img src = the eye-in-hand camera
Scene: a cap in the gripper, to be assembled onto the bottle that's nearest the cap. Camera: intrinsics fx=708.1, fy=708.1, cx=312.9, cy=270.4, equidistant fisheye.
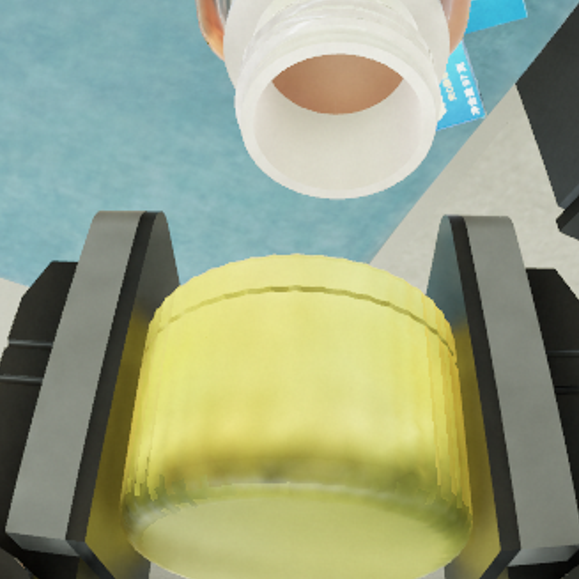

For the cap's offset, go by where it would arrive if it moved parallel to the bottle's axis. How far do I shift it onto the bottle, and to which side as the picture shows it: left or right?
4.0 mm to the right
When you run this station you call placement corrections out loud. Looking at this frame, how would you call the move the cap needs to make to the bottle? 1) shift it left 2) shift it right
2
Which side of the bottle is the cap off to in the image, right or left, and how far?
Left, 4.0 mm
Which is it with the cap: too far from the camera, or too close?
Too far from the camera, 5.0 mm.
